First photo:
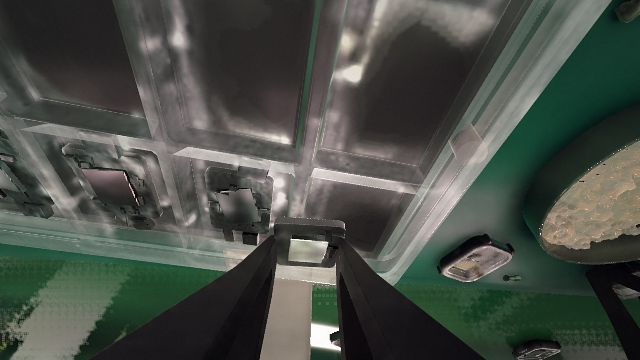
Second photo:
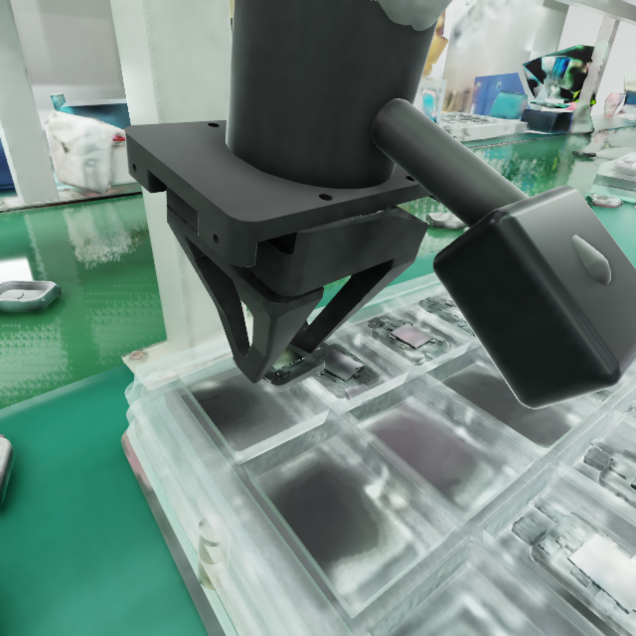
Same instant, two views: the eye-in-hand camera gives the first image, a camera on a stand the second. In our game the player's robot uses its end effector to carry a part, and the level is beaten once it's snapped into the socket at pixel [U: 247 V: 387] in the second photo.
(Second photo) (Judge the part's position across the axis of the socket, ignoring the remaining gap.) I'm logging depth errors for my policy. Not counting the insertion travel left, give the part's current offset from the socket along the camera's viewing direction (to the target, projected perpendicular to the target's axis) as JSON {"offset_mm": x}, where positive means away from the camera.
{"offset_mm": 11.1}
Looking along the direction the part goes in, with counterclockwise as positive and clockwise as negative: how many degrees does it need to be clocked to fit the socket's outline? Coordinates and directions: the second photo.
-6°
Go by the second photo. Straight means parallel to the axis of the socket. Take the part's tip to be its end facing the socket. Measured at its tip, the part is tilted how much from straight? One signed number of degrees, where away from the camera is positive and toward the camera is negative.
-5°
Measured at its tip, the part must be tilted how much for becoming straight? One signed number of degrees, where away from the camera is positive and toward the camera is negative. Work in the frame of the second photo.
+5°
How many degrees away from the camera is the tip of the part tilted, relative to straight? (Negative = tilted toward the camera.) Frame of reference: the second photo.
-5°
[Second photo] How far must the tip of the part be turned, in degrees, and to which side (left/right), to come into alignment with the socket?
5 degrees, left
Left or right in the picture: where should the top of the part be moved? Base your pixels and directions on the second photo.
Right
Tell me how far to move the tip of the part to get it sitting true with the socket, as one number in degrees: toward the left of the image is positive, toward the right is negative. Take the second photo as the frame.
5°
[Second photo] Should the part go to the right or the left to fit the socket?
It should go to the left.
